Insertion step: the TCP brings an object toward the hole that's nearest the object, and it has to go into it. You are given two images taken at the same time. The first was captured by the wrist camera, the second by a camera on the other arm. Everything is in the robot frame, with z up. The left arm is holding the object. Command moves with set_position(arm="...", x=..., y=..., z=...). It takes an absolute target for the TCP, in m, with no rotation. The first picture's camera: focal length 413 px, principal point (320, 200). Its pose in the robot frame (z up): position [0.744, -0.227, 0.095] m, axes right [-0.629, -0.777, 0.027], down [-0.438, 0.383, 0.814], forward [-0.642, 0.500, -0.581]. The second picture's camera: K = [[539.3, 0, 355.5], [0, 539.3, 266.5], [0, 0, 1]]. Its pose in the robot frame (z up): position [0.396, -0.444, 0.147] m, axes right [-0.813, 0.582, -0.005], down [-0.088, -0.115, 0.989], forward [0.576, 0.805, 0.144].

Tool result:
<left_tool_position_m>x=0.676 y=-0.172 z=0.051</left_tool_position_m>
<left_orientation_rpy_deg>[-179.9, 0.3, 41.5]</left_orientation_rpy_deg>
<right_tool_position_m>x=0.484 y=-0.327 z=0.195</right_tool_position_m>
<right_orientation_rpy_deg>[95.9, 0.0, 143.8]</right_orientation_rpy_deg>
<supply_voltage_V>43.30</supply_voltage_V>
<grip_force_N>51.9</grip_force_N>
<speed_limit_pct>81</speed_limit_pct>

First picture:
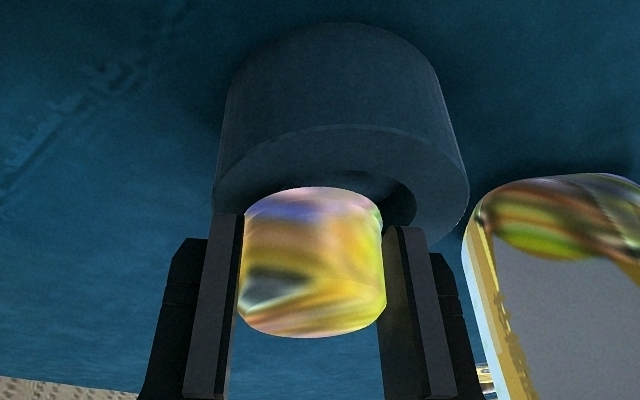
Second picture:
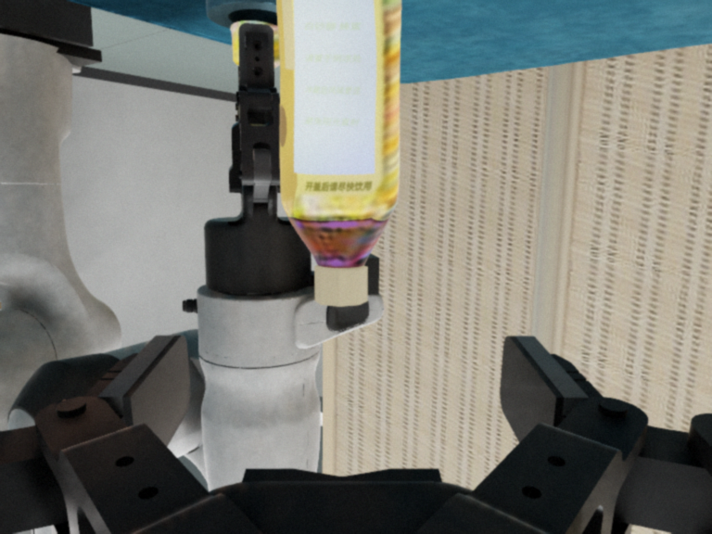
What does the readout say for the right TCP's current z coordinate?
0.195
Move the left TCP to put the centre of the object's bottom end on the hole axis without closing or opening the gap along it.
set_position(arm="left", x=0.670, y=-0.176, z=0.051)
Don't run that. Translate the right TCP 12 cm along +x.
set_position(arm="right", x=0.604, y=-0.327, z=0.195)
